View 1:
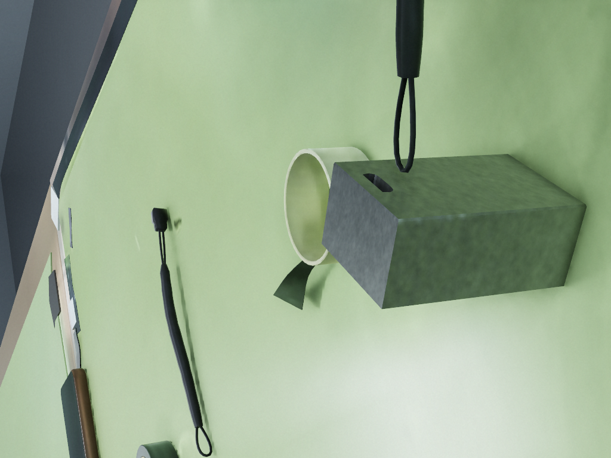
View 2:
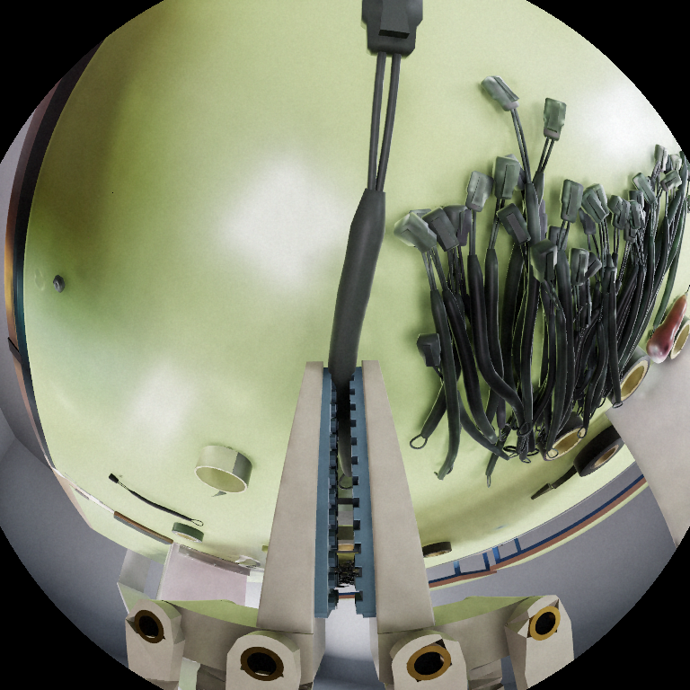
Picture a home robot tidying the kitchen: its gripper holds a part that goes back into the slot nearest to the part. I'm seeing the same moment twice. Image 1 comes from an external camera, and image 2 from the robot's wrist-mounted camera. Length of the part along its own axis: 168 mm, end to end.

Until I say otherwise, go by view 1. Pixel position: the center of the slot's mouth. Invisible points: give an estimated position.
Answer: (379, 182)
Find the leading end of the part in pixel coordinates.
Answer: (402, 172)
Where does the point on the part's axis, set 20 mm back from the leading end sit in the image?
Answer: (408, 95)
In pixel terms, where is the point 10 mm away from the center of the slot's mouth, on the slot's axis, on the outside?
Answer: (385, 144)
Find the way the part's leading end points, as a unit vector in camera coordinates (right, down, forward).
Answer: [-0.02, 0.89, 0.46]
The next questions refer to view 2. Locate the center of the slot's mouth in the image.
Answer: (345, 501)
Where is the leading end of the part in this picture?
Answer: (346, 488)
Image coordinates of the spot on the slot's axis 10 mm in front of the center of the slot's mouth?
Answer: (346, 493)
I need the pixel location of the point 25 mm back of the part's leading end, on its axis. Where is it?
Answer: (347, 470)
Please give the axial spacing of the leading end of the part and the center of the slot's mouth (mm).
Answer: 3
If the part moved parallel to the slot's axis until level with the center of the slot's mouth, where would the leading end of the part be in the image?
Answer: (346, 490)
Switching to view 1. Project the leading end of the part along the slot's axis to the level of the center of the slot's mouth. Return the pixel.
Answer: (401, 182)
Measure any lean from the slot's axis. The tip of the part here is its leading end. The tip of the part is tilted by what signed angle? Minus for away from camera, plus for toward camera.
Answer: -2.7°
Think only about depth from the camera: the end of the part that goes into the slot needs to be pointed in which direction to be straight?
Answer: Toward the camera
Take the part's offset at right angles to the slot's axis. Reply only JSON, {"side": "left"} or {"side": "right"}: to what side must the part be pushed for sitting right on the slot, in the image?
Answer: {"side": "left"}
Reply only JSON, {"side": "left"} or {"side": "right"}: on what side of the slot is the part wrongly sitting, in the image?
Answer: {"side": "right"}
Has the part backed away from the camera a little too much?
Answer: Yes
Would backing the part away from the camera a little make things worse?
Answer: Yes
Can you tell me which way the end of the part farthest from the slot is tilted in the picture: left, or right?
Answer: Left
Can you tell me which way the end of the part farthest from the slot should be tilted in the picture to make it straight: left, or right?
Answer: Right
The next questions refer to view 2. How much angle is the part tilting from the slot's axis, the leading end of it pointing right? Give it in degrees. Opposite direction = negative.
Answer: 0.2
